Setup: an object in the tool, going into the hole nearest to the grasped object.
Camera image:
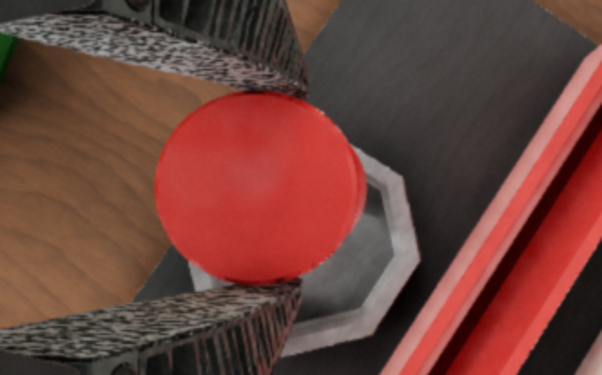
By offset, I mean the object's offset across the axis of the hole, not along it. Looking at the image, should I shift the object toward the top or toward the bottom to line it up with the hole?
Shift it toward the bottom of the image.

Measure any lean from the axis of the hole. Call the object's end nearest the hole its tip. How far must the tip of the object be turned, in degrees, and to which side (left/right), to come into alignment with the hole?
7 degrees, left

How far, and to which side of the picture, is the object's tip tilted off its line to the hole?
7° to the right
